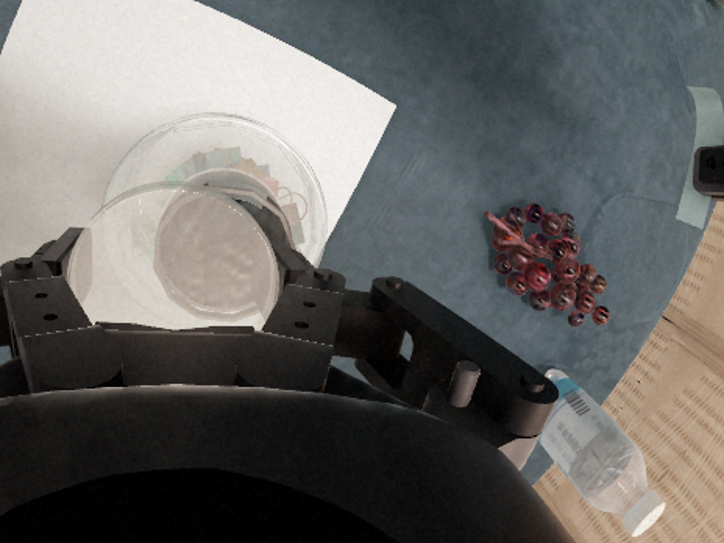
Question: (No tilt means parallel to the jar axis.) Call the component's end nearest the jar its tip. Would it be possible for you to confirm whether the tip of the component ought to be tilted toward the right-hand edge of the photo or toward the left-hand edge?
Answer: It ought to be tilted toward the right-hand edge.
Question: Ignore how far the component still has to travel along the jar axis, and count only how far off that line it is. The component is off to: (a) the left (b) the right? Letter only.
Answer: a
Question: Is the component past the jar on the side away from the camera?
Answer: No
